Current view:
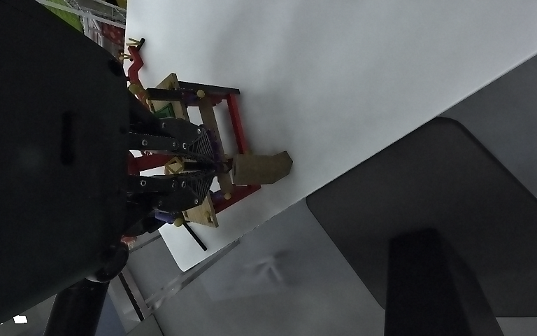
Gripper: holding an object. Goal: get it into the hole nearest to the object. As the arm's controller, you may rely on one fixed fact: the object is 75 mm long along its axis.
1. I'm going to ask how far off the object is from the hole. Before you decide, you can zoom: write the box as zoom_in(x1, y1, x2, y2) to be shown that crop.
zoom_in(170, 120, 270, 220)
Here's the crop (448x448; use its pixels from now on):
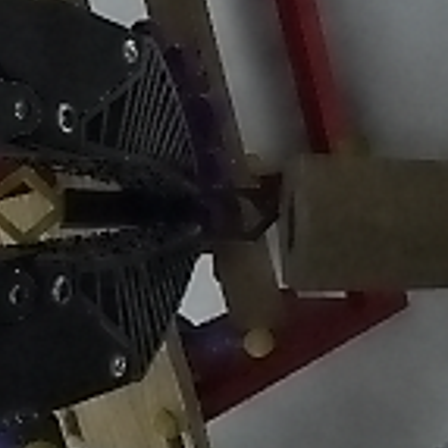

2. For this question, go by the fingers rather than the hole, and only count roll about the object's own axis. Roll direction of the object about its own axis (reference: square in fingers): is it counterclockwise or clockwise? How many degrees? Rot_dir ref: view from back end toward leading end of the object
Unclear from this view: somewhere between 10 degrees clockwise and 18 degrees counterclockwise. A closer look or another angle would help.

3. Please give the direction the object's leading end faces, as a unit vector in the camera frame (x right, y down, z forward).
[0.85, 0.03, 0.53]

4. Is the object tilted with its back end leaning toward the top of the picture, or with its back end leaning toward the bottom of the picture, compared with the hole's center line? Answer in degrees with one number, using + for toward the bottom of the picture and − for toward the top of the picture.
-1

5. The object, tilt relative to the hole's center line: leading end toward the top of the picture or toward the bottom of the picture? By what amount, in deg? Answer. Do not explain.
down, 1 degree

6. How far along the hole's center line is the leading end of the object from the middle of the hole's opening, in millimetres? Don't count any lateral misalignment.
3 mm

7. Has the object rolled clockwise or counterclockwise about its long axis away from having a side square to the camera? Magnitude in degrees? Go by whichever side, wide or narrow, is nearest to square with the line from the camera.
Hard to tell from this view: probably between 8 degrees clockwise and 20 degrees counterclockwise. I'd look again from closer, or from another side.

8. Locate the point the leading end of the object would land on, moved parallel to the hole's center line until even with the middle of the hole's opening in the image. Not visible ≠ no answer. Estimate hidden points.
(290, 216)

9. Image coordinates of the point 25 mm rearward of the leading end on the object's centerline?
(190, 213)

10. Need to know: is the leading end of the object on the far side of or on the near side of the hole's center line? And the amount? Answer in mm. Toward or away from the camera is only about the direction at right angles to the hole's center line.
Can't tell exactly from this view: probably between 8 mm to the near side and 11 mm to the far side. I'd look again from closer, or from another side.

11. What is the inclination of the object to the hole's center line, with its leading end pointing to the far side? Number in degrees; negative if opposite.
9

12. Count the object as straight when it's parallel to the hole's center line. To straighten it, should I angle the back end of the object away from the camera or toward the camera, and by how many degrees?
Away from the camera, 9 degrees

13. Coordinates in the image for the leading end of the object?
(278, 216)

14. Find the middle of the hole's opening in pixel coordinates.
(291, 222)

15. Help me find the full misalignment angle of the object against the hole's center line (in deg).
9 degrees
